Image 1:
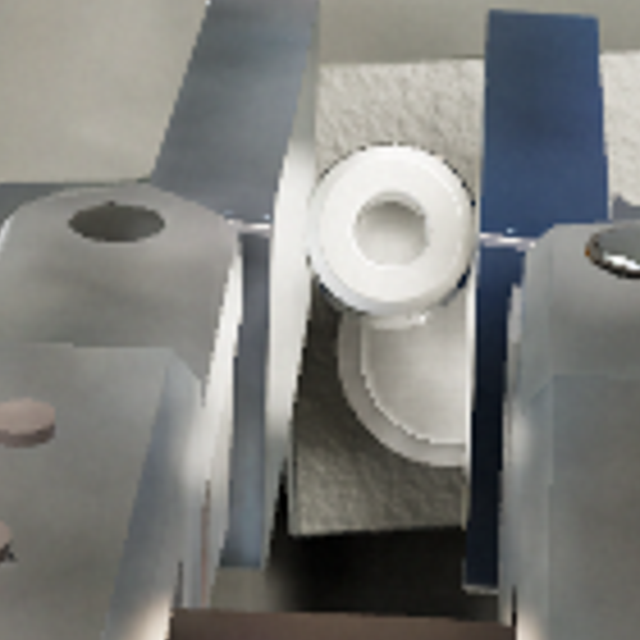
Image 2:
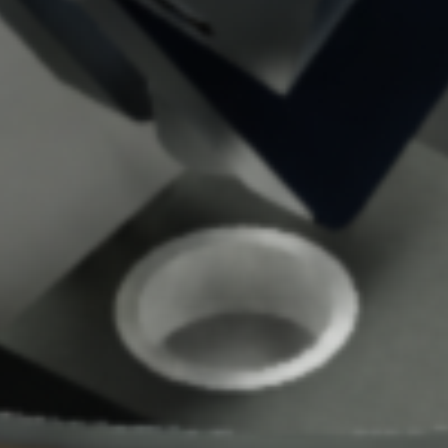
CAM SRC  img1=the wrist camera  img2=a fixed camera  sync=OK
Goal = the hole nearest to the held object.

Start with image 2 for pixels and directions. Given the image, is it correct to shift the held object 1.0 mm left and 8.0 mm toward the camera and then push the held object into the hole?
Not yet. Tilt the held object's back end 3° right and 3° toward the camera, pivoting on its leading end. Then make that move, and push it straight in.
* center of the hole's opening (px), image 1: (451, 350)
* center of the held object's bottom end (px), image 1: (390, 243)
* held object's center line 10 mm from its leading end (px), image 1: (390, 229)
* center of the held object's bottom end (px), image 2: (241, 125)
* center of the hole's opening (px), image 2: (236, 307)
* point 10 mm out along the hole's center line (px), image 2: (230, 190)
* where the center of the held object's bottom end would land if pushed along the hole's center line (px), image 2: (246, 223)
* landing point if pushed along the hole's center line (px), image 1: (382, 253)
